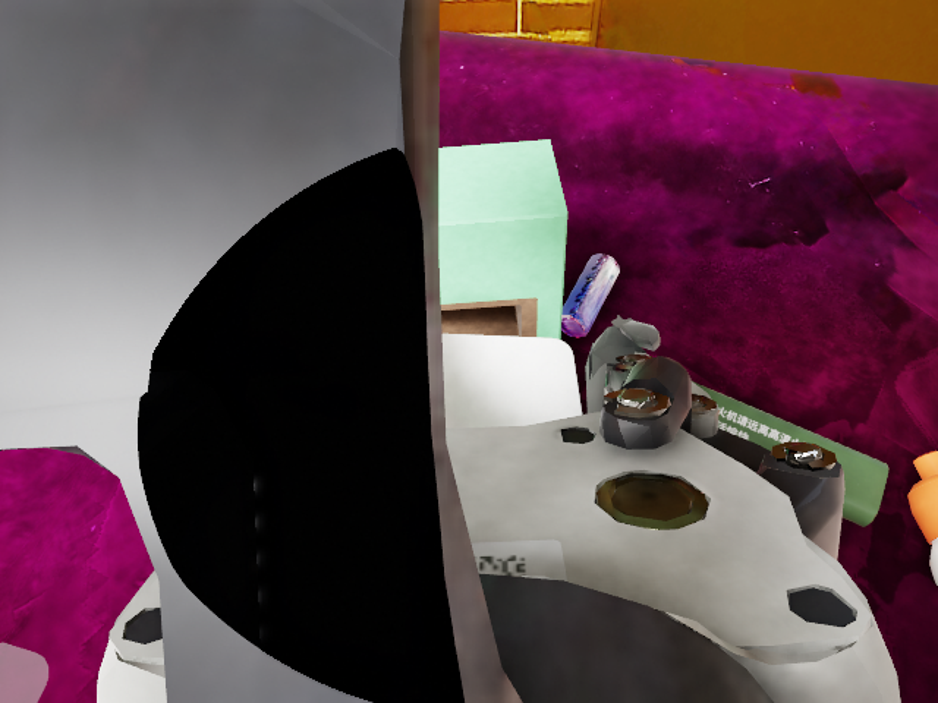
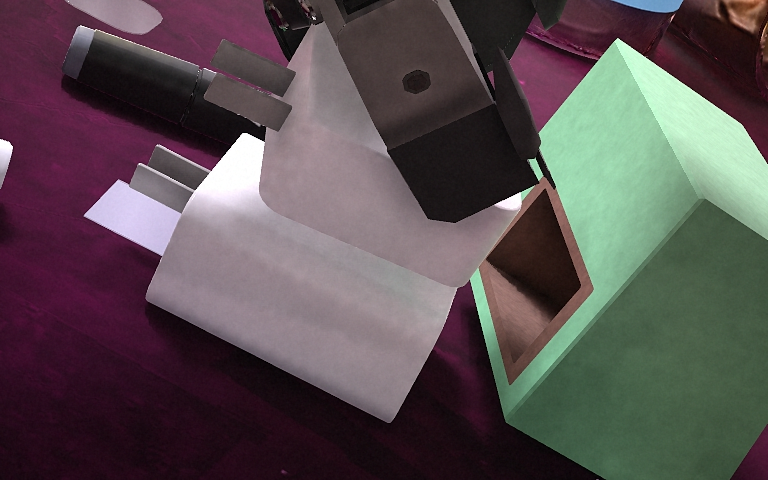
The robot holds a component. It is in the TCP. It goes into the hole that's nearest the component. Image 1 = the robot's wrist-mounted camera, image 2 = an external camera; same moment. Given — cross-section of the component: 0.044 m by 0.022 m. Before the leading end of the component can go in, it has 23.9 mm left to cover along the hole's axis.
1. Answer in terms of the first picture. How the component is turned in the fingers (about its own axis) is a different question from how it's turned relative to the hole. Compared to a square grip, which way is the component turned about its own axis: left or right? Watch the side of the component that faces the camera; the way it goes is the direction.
right

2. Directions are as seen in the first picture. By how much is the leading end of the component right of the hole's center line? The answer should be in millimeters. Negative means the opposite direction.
10.2

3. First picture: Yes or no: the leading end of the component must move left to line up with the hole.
yes

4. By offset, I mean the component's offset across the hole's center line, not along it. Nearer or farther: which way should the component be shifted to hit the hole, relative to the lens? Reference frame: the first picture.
Farther

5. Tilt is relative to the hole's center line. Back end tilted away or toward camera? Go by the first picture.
away

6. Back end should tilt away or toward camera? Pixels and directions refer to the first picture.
toward

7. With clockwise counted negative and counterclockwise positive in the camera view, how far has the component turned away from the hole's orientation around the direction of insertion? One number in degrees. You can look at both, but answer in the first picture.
-10°

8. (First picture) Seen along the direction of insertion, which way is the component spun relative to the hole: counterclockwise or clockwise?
It's spun clockwise.

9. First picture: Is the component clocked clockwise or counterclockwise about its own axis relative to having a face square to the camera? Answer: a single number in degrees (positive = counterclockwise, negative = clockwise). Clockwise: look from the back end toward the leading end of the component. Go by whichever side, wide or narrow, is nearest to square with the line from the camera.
-10
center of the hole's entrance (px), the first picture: (453, 335)
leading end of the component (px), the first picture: (487, 357)
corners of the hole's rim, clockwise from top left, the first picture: (379, 315), (521, 304), (521, 354), (390, 363)
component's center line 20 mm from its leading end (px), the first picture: (491, 418)
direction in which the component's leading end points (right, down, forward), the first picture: [-0.03, -0.82, 0.57]
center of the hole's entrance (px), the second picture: (530, 272)
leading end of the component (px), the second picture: (491, 193)
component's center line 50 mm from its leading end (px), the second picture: (273, 95)
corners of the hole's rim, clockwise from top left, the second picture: (545, 187), (581, 286), (513, 364), (485, 259)
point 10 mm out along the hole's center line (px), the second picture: (494, 250)
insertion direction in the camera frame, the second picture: [0.81, 0.48, 0.34]
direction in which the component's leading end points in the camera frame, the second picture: [0.88, 0.38, 0.28]
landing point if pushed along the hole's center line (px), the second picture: (579, 248)
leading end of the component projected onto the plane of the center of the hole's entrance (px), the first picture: (483, 301)

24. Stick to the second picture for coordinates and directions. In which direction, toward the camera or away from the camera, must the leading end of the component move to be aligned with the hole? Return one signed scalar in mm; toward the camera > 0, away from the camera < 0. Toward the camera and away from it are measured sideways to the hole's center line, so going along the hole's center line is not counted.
-14.6

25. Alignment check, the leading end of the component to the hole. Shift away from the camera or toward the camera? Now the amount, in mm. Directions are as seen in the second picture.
away, 14.6 mm
